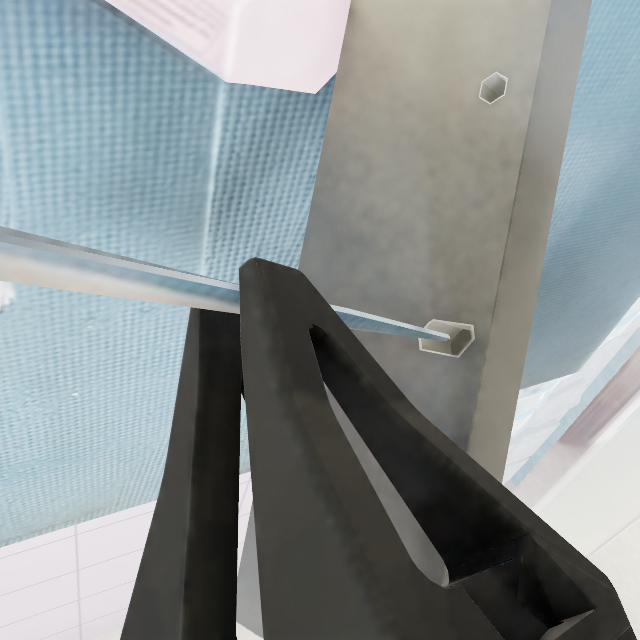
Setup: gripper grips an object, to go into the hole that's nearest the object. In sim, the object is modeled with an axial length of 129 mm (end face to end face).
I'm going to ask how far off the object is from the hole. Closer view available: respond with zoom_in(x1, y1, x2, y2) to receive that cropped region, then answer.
zoom_in(350, 250, 530, 430)
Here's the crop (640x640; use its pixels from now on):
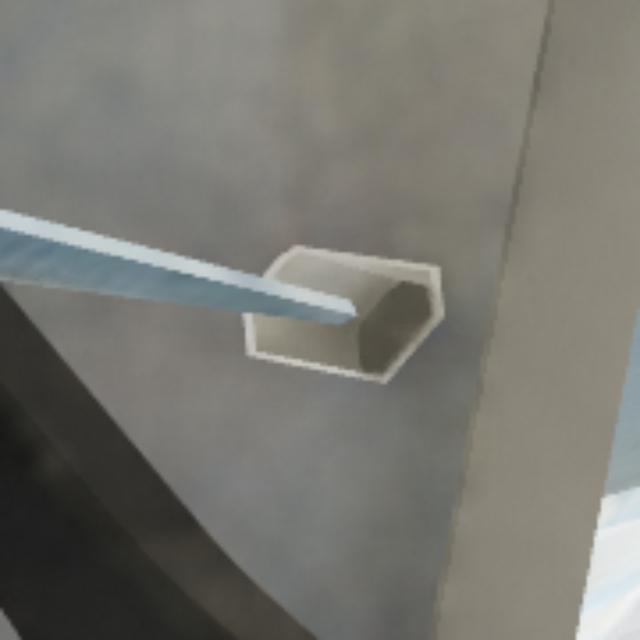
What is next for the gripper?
Tilt the object's back end 6 deg away from the camera, pivoting on its leading end. Then push it straight in.
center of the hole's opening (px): (340, 313)
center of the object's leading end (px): (302, 305)
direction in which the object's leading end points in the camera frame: [0.58, 0.11, 0.80]
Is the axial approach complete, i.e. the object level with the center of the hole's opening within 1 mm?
no
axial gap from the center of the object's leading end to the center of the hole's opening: 5.5 mm
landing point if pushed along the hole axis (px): (340, 314)
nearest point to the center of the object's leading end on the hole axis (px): (302, 303)
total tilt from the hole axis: 6 deg
